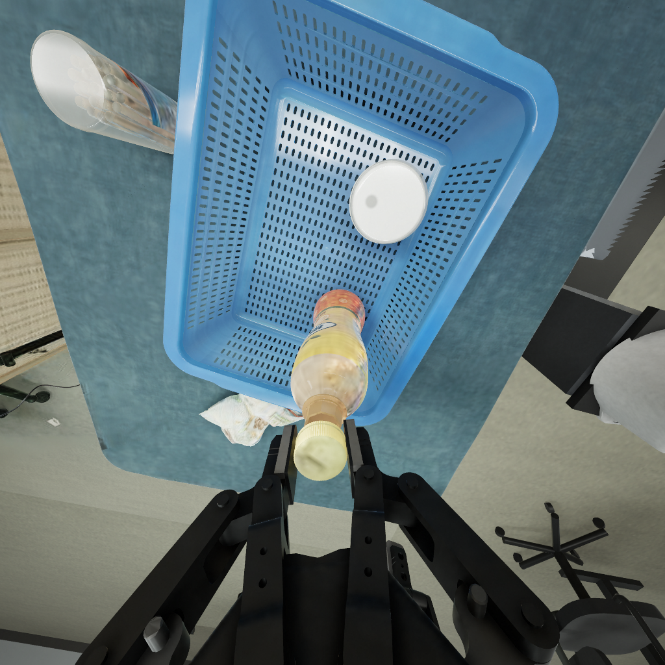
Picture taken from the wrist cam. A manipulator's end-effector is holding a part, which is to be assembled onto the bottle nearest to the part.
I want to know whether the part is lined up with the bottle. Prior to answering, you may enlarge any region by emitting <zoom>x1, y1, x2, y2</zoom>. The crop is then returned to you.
<zoom>280, 400, 380, 500</zoom>
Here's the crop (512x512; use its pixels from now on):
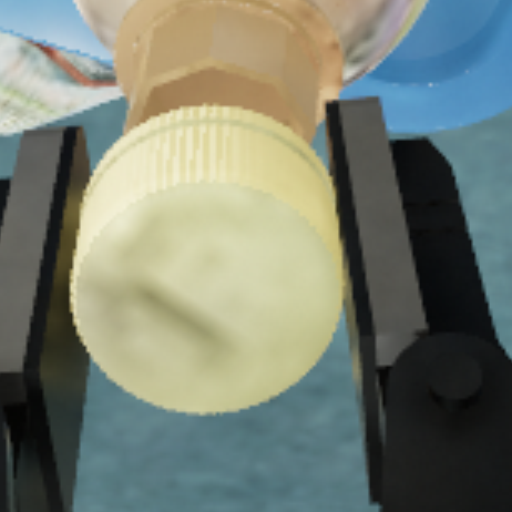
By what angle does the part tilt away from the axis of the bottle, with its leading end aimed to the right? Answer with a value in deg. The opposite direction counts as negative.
-4.1
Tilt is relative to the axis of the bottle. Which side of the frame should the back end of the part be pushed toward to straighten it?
Left
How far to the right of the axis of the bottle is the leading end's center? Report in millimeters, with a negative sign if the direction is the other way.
+0.4
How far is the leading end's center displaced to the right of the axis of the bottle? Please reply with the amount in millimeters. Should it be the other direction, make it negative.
+0.4
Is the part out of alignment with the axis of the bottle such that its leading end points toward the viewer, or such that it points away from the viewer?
away
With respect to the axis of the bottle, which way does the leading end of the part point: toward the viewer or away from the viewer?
away
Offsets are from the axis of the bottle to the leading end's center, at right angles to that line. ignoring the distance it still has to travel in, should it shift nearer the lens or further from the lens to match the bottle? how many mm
further from the lens, 1.8 mm
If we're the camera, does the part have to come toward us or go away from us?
away from us
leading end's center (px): (210, 221)
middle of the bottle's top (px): (218, 133)
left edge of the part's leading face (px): (81, 210)
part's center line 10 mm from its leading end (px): (209, 277)
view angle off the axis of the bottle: 45.5°
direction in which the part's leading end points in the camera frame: [-0.04, -0.20, 0.98]
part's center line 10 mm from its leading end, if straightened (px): (201, 294)
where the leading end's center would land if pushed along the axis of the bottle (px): (223, 123)
